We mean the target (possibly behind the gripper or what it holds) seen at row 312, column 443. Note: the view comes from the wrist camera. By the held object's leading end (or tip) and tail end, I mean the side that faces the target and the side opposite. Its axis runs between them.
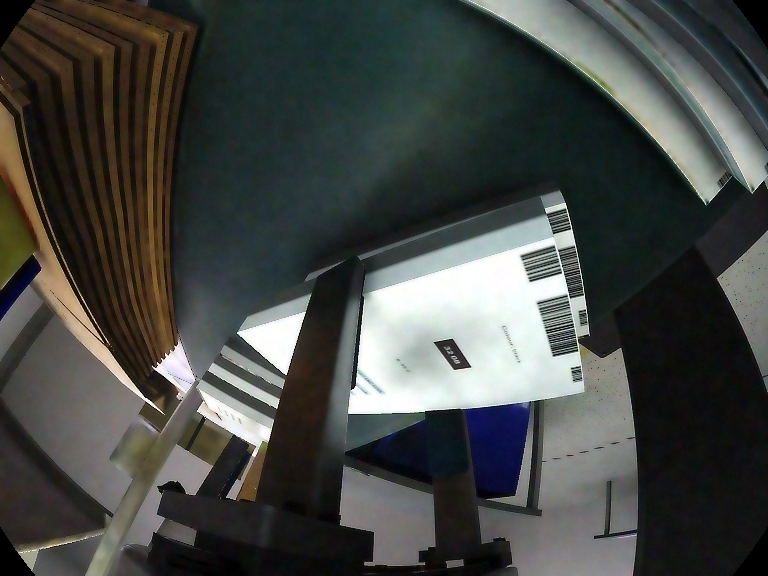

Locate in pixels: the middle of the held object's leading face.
(407, 327)
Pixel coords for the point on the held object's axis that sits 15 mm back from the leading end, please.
(401, 352)
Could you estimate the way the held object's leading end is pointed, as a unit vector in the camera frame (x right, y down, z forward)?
[0.25, -0.68, 0.69]
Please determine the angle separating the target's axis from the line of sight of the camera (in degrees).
48.3
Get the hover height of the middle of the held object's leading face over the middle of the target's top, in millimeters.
21.9
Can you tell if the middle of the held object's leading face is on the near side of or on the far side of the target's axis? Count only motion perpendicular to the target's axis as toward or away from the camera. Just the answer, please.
near side
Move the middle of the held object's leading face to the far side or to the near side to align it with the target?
far side
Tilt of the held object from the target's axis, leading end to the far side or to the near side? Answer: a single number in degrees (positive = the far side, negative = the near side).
+0.4
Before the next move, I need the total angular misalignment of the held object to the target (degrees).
1.6
